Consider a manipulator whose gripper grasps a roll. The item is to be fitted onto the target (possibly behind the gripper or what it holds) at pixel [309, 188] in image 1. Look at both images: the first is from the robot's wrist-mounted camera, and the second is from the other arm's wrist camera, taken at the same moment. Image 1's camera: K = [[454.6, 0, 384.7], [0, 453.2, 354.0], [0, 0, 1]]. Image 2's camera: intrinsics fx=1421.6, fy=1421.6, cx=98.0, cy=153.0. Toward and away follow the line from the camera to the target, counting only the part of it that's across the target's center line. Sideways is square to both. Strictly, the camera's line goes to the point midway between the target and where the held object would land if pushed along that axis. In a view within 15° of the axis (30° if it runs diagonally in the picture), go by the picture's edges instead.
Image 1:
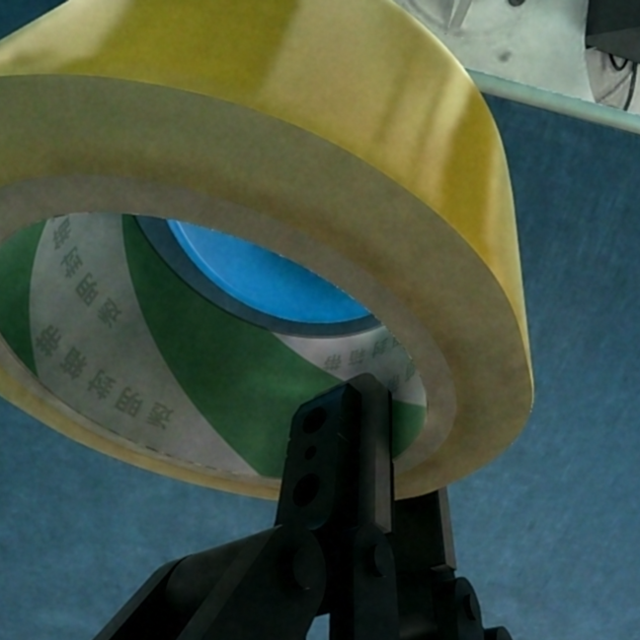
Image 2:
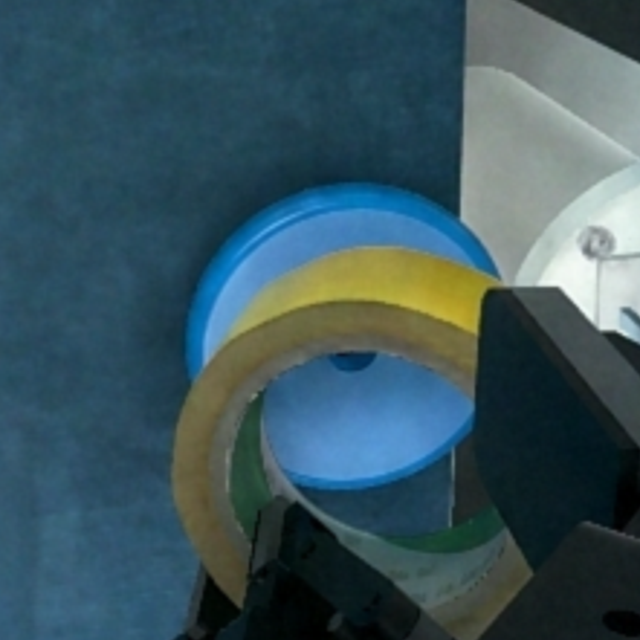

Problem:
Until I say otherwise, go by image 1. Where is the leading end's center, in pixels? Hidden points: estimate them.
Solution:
[286, 234]
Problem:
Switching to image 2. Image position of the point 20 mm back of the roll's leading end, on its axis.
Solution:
[379, 446]
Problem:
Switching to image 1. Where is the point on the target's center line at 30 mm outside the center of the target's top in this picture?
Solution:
[296, 211]
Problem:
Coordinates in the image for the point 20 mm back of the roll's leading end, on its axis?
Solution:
[262, 292]
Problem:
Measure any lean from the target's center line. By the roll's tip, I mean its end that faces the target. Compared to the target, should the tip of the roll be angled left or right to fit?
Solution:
Left.
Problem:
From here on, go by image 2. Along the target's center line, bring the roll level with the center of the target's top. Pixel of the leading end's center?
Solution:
[351, 348]
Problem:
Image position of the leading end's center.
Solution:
[389, 419]
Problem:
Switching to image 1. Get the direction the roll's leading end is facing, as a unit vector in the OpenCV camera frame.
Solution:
[0.12, -0.78, 0.61]
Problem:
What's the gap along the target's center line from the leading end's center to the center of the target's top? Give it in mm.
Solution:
50.6 mm
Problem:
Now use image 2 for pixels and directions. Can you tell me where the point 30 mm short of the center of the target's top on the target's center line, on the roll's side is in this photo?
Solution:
[374, 387]
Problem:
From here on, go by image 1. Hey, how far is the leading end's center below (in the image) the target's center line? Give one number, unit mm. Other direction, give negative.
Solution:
0.3
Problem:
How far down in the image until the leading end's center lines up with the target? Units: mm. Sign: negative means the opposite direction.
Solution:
-0.3
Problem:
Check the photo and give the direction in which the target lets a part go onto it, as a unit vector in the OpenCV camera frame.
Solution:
[-0.02, -0.53, 0.85]
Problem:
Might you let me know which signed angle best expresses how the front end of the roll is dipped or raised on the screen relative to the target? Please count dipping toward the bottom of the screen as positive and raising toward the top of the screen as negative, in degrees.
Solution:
-20°
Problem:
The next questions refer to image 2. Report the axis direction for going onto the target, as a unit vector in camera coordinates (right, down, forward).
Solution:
[-0.05, -0.27, 0.96]
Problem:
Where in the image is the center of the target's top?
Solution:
[352, 347]
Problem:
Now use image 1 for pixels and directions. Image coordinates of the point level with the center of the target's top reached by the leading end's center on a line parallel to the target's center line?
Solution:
[310, 189]
